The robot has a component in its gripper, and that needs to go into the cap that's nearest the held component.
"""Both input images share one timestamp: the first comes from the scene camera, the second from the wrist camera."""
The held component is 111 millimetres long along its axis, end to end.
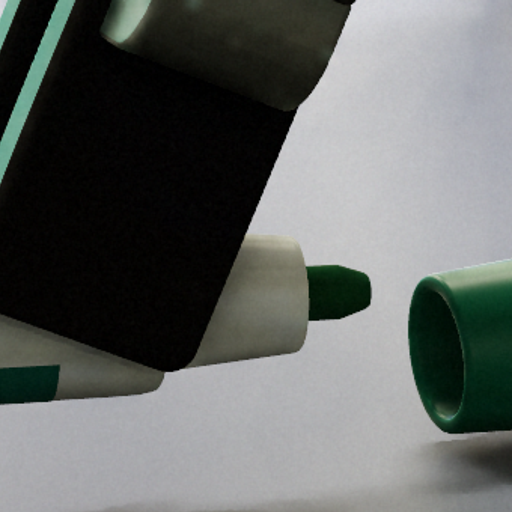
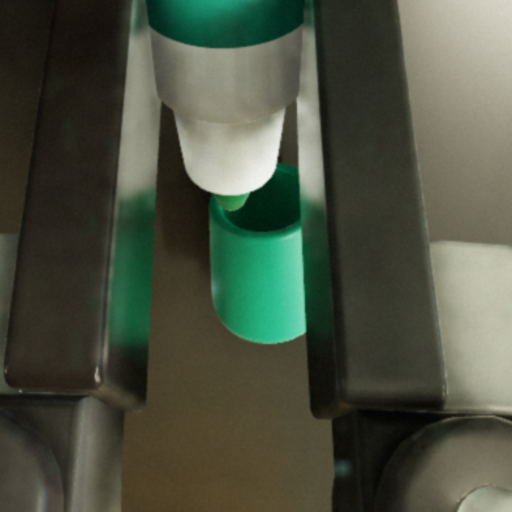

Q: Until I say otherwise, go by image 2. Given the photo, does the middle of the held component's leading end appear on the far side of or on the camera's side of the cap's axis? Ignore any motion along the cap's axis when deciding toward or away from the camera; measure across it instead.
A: Camera's side
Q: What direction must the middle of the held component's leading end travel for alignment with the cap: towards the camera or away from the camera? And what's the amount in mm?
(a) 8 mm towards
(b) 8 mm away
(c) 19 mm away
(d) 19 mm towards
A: b
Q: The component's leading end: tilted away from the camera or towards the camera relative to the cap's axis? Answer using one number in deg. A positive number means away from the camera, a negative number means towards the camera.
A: 3.8
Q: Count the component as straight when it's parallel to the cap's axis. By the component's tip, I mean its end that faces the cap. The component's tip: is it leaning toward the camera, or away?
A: away
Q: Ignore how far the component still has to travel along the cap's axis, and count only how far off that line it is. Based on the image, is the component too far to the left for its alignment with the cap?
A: Yes
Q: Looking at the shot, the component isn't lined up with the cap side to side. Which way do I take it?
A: Right
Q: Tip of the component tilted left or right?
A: Left
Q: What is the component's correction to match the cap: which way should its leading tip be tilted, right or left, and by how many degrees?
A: Right, 5.4 degrees
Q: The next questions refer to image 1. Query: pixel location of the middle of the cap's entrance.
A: [438, 354]
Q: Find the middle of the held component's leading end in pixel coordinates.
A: [368, 290]
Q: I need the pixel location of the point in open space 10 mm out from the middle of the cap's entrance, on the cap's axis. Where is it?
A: [341, 368]
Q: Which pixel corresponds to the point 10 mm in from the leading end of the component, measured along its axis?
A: [265, 295]
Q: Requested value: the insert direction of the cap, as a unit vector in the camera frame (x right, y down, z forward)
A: [0.93, -0.15, 0.35]
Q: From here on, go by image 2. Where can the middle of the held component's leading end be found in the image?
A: [231, 202]
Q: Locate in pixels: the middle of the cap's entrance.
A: [264, 198]
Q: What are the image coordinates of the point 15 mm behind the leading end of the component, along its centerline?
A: [229, 114]
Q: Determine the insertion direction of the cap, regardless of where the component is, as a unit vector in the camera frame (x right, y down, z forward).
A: [0.18, 0.78, 0.60]
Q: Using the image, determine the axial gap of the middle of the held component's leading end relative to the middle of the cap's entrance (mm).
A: 8
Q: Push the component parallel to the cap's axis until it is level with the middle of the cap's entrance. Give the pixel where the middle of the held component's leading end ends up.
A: [238, 246]
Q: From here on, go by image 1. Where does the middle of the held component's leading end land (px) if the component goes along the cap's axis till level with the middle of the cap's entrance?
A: [450, 279]
